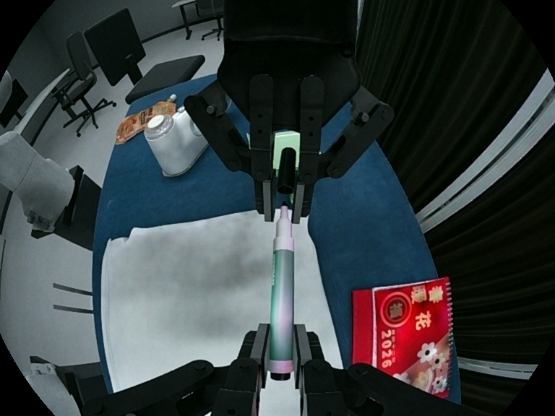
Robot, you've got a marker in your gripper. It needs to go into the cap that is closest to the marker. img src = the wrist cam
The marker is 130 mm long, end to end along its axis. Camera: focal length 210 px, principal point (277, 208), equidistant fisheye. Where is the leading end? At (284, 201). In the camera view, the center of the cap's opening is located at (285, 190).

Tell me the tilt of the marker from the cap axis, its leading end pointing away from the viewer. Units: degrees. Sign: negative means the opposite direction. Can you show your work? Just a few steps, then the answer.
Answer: If it were straight, the marker would be seen about 62° from end-on
It's seen about 55° from end-on
Its back end leans 62 - 55 = 7° toward the viewer, so its leading end points away from the viewer
So: 7
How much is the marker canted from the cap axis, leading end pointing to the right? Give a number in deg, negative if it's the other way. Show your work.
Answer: Leading end at (284, 201)
50 mm back along its center line: (283, 261)
If it were straight, that would be at (278, 263)
The difference has a component of 5.0 px to the right
At about 1.43 px/mm, that's 5.0 / 1.43 = 3.5 mm
Its back end leans asin(3.5 / 50) = 4° that way, so its leading end points to the left
So: -4
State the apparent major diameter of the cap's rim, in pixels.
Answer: 15 px
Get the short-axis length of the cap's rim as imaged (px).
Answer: 8 px
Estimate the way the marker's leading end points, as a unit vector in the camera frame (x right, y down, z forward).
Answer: [0.03, -0.84, 0.55]
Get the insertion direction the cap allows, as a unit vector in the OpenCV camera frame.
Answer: [0.10, -0.89, 0.45]
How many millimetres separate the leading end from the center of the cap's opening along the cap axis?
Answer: 10.5 mm
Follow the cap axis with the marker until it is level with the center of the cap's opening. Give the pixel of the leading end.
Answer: (285, 190)
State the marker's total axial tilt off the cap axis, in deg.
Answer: 8°
